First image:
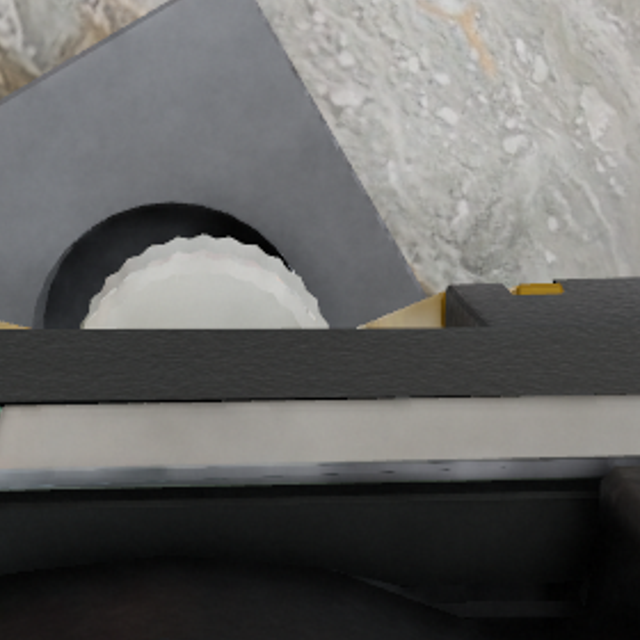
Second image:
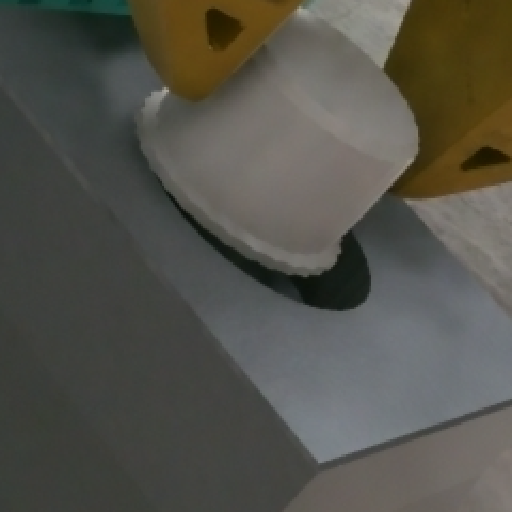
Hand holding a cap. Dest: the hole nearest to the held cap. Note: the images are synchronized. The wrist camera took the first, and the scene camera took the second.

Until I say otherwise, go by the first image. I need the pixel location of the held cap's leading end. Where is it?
[204, 362]
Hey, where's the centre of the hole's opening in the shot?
[171, 344]
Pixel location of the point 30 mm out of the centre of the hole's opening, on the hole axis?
[164, 389]
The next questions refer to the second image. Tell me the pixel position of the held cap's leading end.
[237, 184]
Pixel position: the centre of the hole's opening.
[262, 210]
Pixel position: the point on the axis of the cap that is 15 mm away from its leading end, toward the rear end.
[307, 104]
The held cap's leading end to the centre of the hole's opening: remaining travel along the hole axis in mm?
0.9 mm
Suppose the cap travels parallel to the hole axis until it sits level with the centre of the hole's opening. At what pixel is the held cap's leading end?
[233, 189]
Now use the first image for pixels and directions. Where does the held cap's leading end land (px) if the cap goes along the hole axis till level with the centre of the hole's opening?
[204, 361]
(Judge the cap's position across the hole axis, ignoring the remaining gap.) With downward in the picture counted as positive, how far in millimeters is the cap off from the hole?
+2.3 mm
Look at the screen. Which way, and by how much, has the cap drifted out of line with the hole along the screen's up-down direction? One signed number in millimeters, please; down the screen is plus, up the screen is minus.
+2.3 mm
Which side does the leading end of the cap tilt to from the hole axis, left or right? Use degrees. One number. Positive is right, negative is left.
1
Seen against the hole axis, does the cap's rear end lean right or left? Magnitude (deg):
left, 1 degree
